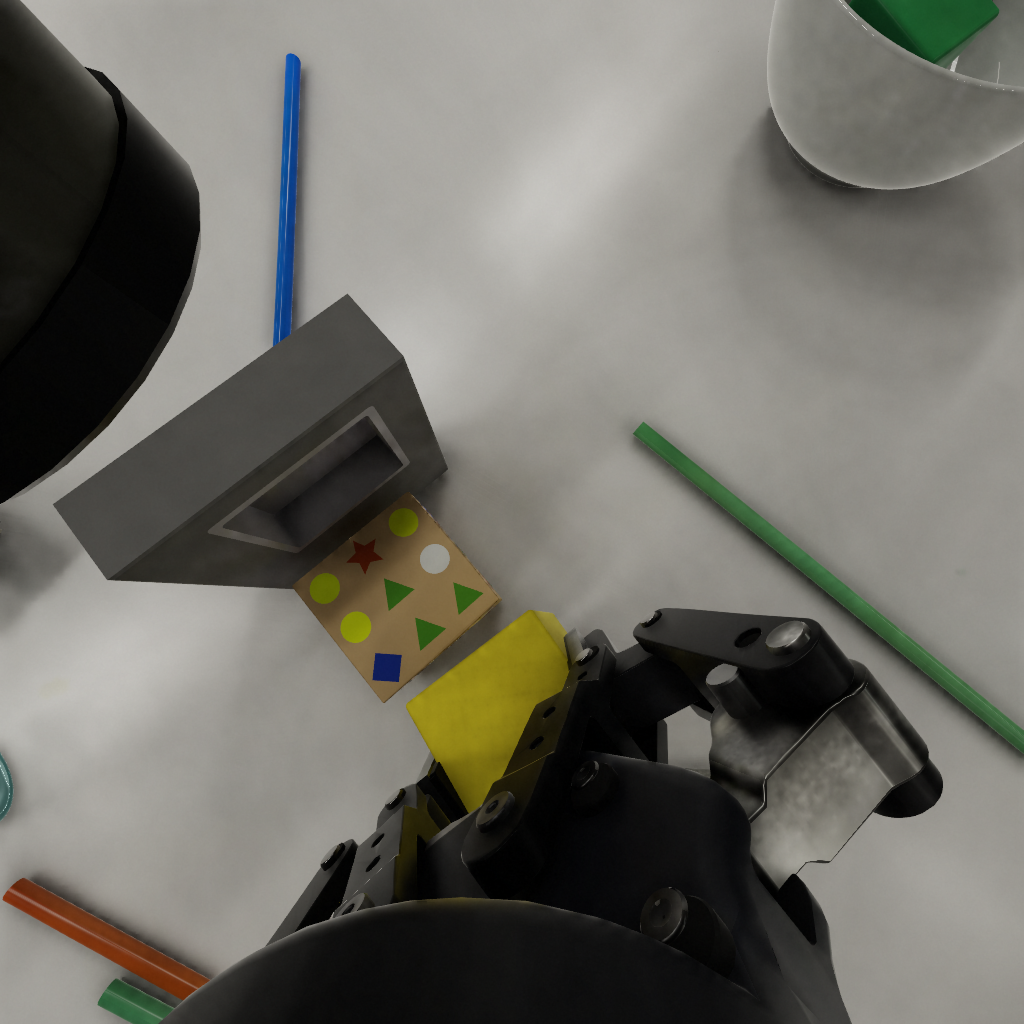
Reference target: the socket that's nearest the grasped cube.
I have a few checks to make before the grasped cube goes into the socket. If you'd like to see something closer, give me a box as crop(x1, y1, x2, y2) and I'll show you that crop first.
crop(100, 370, 630, 900)
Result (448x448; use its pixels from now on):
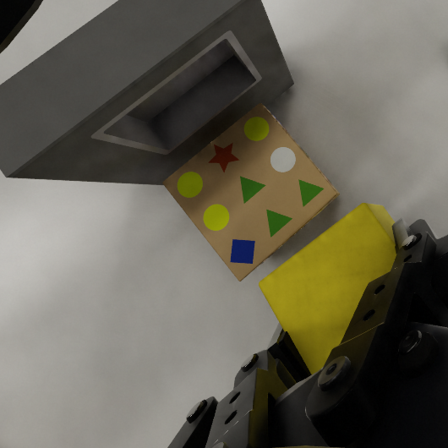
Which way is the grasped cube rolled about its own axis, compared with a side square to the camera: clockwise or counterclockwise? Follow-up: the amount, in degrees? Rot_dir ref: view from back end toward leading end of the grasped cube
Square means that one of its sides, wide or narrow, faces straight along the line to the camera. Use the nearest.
counterclockwise, 14°
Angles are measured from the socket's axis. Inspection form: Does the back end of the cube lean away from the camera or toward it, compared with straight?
The back end leans 10° toward the camera.
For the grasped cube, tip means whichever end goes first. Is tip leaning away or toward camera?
away
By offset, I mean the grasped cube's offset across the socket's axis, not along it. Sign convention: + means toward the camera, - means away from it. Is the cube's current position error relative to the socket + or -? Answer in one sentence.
The error is -.
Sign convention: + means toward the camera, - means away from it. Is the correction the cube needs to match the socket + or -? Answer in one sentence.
The correction is +.
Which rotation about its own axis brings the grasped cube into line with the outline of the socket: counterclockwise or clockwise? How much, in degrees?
clockwise, 9°
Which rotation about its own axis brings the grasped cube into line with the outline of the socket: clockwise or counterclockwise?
clockwise
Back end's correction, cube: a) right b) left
a
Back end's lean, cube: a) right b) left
b
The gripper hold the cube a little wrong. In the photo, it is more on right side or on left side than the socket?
Right side
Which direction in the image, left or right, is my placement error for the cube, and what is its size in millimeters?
Right, 7 mm
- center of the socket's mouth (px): (193, 101)
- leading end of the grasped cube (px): (327, 238)
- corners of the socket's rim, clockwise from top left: (101, 132), (225, 37), (256, 80), (169, 150)
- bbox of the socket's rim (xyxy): [101, 37, 256, 150]
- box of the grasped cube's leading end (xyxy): [255, 200, 382, 283]
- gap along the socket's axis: 76 mm
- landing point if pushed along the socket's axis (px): (216, 104)
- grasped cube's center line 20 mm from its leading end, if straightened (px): (359, 275)
